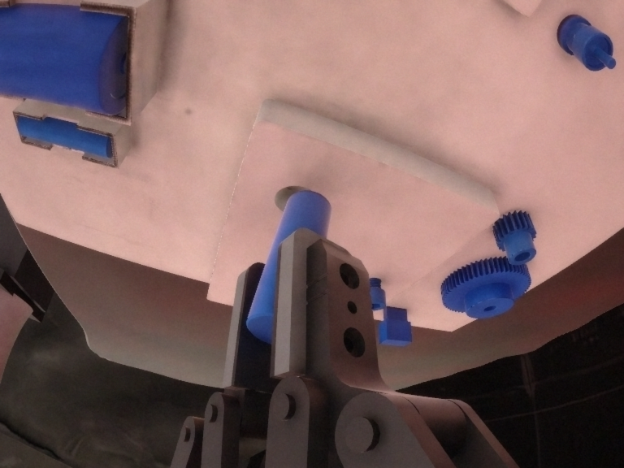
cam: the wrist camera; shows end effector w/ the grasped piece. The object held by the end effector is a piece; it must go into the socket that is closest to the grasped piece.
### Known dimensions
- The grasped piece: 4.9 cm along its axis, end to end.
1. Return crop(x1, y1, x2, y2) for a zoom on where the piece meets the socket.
crop(260, 120, 410, 270)
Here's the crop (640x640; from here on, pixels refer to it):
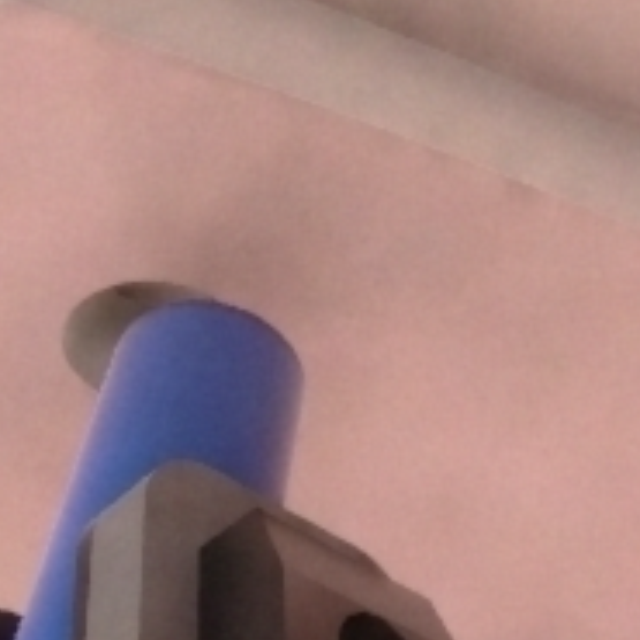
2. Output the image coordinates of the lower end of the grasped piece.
(209, 376)
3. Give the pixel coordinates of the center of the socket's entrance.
(156, 349)
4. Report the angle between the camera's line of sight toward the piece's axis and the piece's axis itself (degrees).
40 degrees
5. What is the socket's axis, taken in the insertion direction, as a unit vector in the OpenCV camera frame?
[0.06, -0.81, 0.59]
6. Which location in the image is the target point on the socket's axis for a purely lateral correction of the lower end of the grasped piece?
(147, 425)
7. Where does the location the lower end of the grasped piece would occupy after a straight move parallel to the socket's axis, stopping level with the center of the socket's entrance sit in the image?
(216, 299)
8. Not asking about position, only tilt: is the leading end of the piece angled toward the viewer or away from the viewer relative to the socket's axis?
away
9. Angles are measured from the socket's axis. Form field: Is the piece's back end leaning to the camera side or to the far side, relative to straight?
The back end leans 10° to the camera side.
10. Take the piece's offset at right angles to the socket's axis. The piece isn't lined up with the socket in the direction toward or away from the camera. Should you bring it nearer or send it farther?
Farther
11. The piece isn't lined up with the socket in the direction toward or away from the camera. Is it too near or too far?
Too near
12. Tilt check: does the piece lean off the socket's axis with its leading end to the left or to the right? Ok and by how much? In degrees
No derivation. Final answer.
right, 6 degrees
